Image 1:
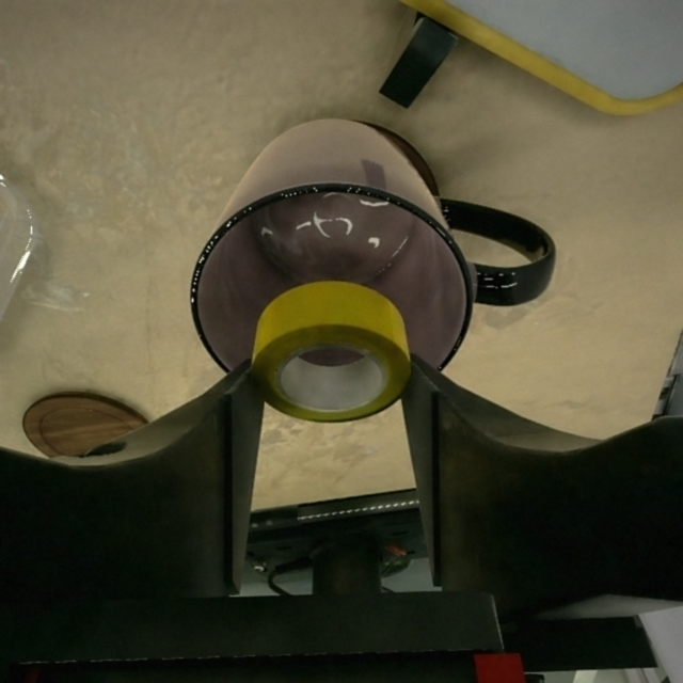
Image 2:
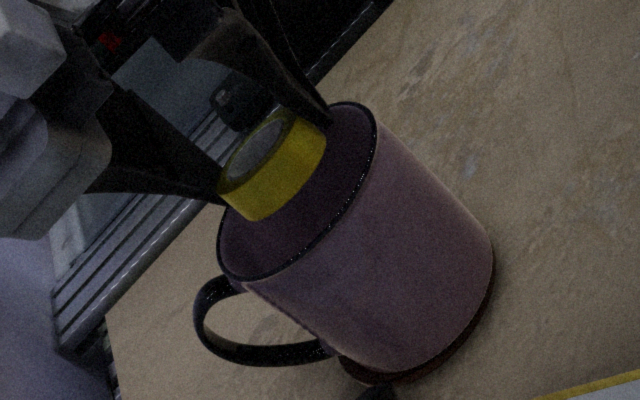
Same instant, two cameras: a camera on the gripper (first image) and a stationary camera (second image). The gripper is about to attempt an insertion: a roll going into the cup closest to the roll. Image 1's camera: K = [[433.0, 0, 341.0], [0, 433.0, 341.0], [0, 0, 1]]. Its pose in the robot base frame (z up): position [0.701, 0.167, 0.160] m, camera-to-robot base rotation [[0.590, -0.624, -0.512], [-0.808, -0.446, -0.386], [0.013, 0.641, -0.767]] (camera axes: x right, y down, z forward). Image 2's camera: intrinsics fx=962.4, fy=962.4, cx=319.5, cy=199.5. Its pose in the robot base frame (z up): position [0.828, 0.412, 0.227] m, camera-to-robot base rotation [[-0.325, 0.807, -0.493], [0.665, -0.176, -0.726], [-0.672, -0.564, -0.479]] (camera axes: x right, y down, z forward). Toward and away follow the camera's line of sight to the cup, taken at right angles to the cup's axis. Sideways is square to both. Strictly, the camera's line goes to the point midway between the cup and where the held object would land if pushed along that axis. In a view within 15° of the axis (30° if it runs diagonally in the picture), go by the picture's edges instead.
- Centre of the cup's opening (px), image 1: (332, 320)
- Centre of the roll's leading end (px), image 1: (331, 337)
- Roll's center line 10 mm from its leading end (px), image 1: (331, 361)
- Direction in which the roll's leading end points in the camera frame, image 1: [-0.02, -0.74, 0.68]
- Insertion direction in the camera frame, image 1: [-0.01, -0.64, 0.77]
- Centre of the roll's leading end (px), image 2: (285, 176)
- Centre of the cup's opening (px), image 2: (293, 188)
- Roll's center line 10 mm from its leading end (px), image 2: (268, 161)
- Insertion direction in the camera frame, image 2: [0.67, 0.56, 0.48]
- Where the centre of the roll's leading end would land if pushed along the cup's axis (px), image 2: (293, 183)
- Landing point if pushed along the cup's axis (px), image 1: (331, 328)
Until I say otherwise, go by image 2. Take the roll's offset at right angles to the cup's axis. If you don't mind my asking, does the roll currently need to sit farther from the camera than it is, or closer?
closer
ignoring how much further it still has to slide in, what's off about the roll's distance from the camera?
it's too far
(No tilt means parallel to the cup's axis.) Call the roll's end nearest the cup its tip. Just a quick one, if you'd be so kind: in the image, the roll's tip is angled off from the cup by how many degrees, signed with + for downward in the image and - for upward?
+2°
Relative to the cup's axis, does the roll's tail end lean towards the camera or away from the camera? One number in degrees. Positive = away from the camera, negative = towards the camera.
7
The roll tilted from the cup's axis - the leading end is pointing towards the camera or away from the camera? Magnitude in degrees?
7° towards
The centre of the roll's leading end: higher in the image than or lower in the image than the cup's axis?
Higher
